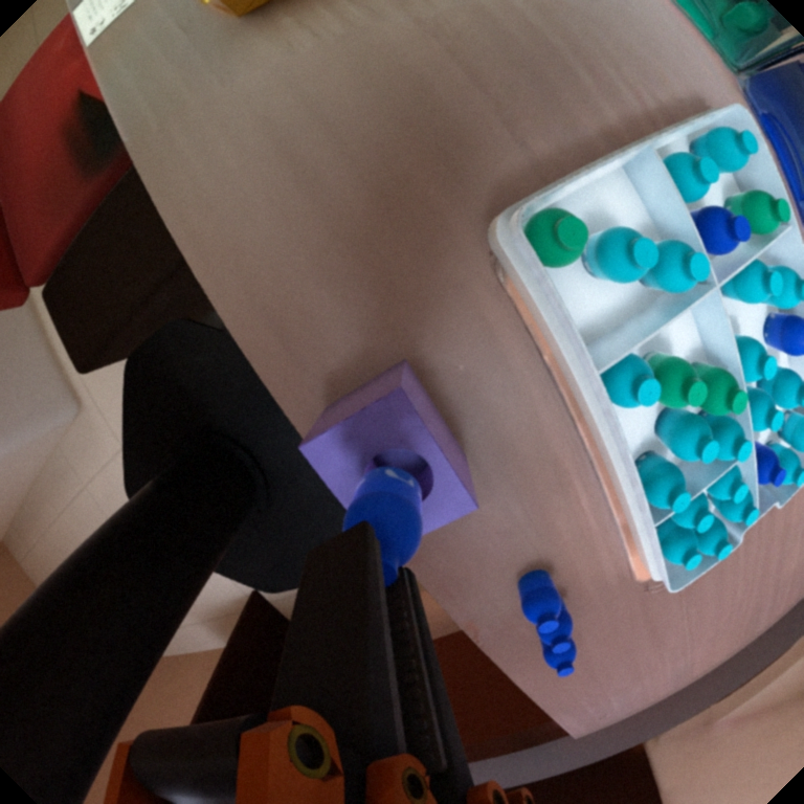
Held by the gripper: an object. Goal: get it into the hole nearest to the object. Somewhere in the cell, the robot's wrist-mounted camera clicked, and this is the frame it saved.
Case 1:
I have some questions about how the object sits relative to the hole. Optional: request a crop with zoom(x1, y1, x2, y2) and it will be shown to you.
zoom(320, 410, 460, 550)
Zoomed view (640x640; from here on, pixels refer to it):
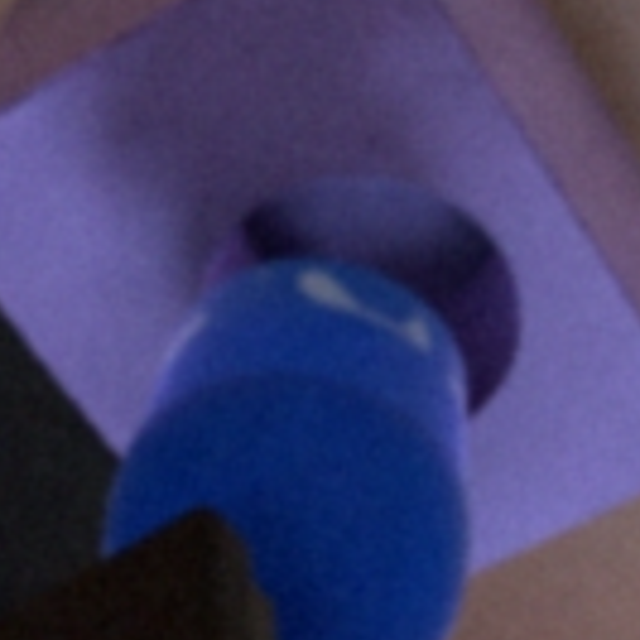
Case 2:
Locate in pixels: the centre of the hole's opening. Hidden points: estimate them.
x=360, y=321
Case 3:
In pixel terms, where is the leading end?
x=317, y=379
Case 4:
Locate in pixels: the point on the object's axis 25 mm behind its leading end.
x=279, y=585
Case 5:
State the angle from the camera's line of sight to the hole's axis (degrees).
30°
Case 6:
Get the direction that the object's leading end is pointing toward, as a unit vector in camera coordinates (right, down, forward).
[0.07, -0.35, 0.93]
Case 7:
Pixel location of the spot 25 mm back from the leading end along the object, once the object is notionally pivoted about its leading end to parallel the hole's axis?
x=290, y=572
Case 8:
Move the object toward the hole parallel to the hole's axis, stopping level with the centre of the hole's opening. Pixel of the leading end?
x=325, y=320
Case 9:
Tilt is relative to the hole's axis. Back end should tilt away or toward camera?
toward
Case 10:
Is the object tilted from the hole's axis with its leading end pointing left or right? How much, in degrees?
right, 1°
